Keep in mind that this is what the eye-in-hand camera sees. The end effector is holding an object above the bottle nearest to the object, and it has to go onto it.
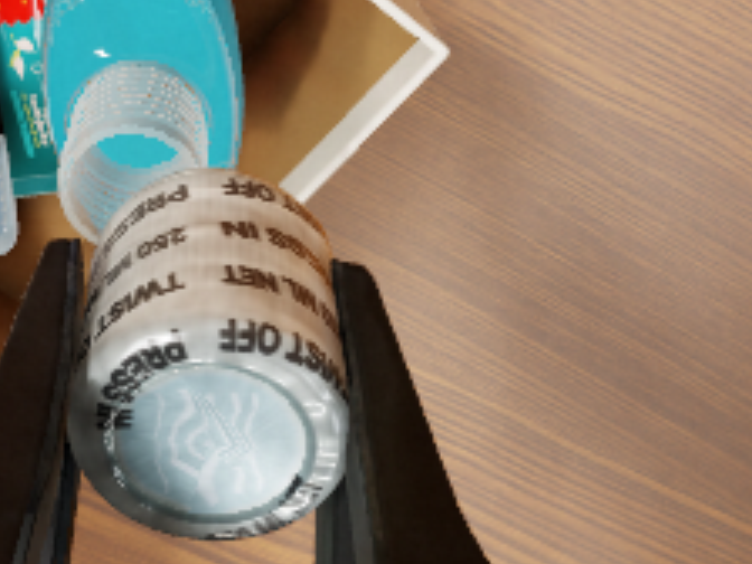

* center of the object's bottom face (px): [212, 260]
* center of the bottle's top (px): [131, 191]
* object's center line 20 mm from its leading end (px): [209, 349]
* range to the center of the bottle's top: 16.2 cm
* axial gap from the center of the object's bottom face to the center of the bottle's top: 22.8 mm
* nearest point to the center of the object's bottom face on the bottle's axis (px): [121, 268]
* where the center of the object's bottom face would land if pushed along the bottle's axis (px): [210, 184]
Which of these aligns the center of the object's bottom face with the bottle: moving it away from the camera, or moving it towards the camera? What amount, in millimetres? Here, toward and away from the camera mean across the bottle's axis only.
2.1 mm away
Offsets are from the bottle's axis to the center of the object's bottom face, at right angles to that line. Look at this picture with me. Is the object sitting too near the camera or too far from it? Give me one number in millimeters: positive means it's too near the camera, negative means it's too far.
+2.1 mm
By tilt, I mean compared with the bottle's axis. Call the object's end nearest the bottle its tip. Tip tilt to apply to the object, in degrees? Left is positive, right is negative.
+2°
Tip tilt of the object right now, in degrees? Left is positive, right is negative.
-2°
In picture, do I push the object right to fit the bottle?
No
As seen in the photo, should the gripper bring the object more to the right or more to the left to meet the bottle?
It should bring it more to the left.
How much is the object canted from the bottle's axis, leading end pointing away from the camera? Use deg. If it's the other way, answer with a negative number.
0
